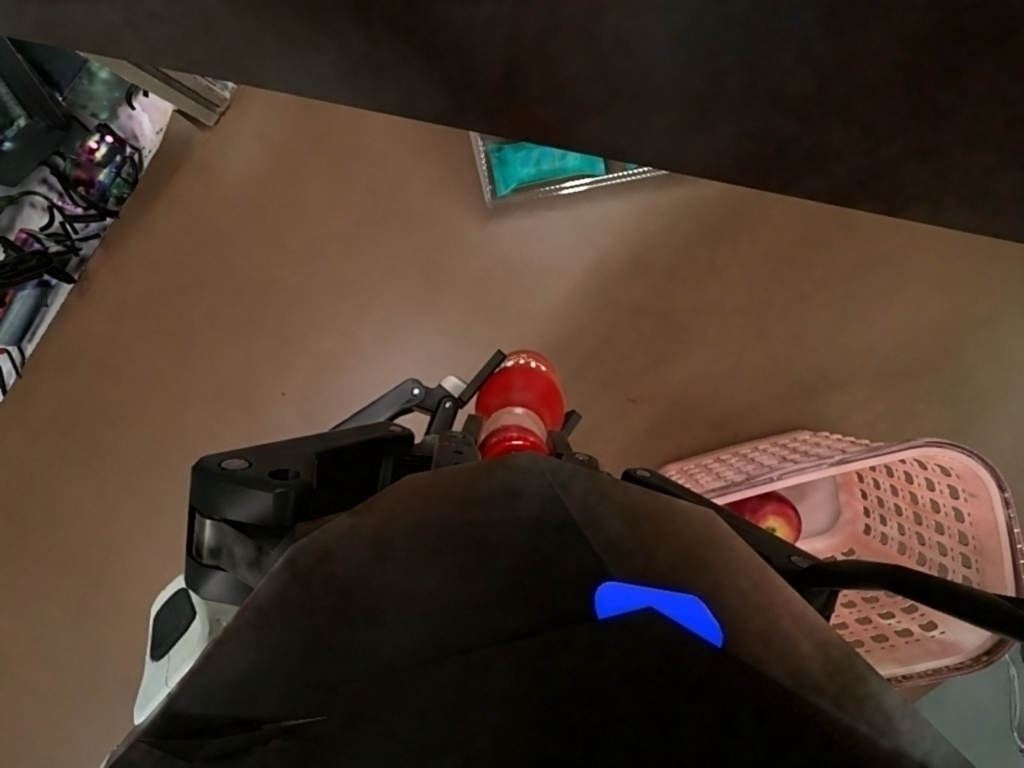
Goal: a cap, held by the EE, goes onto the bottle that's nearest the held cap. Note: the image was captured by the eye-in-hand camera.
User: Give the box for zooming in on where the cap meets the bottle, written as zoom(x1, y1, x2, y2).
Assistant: zoom(460, 380, 570, 490)
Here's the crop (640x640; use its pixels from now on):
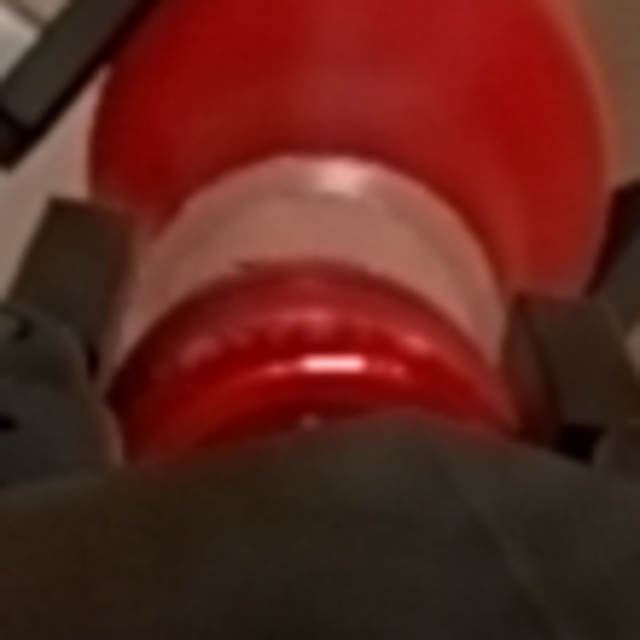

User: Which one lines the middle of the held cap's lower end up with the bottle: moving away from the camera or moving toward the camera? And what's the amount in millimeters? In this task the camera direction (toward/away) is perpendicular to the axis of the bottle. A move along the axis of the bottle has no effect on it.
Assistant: Toward, 0.1 mm

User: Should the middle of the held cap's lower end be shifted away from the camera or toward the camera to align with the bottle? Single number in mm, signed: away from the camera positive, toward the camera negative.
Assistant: -0.1

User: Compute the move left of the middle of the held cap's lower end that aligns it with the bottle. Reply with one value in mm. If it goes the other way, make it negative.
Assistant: 0.9

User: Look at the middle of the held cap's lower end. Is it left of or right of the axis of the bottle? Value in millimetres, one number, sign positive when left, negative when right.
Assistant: -0.9

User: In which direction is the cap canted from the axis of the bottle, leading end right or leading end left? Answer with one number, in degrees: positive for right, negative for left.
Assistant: -5
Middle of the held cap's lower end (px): (305,464)
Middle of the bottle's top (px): (302,416)
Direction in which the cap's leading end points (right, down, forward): [-0.02, -0.14, 0.99]
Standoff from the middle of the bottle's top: 8.8 mm
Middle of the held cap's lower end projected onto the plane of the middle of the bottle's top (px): (314,421)
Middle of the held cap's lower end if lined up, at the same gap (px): (292,459)
